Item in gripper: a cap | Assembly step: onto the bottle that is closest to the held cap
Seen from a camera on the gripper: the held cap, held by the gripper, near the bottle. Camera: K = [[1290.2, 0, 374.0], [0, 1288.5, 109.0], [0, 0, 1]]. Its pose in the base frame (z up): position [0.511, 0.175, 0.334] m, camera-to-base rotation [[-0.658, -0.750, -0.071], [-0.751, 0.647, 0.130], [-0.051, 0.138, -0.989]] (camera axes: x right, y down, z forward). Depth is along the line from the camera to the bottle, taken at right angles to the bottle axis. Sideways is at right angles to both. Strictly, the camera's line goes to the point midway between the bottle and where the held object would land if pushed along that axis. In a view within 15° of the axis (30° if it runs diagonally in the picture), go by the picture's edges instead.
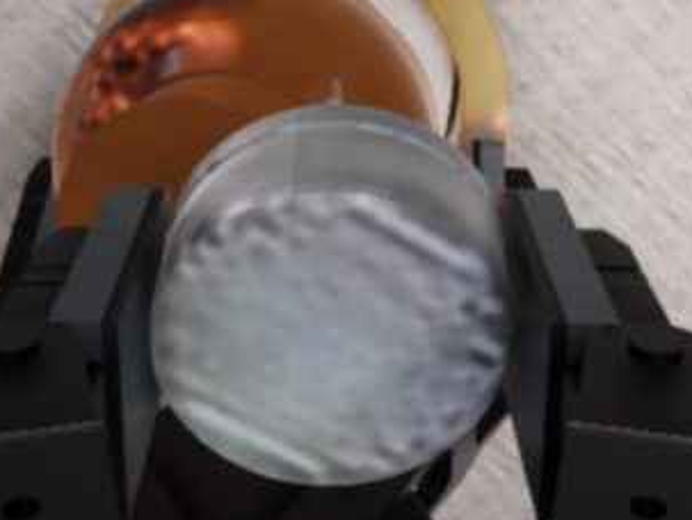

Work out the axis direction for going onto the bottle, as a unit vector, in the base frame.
[0.00, 0.00, -1.00]

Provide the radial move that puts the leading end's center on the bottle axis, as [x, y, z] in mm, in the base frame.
[14.3, 15.4, 0.0]

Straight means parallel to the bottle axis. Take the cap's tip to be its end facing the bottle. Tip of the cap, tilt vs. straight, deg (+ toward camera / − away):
13°

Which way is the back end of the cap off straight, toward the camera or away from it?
Away from the camera, by 13°.

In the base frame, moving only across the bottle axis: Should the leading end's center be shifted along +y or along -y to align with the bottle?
+y
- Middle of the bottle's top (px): x=183, y=225
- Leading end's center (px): x=335, y=255
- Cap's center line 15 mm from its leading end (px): x=335, y=327
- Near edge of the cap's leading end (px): x=427, y=125
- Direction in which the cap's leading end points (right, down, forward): [-0.03, -0.43, 0.90]
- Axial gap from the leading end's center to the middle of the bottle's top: 11.9 mm
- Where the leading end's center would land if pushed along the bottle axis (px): x=343, y=232
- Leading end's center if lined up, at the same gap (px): x=164, y=247
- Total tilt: 18 deg
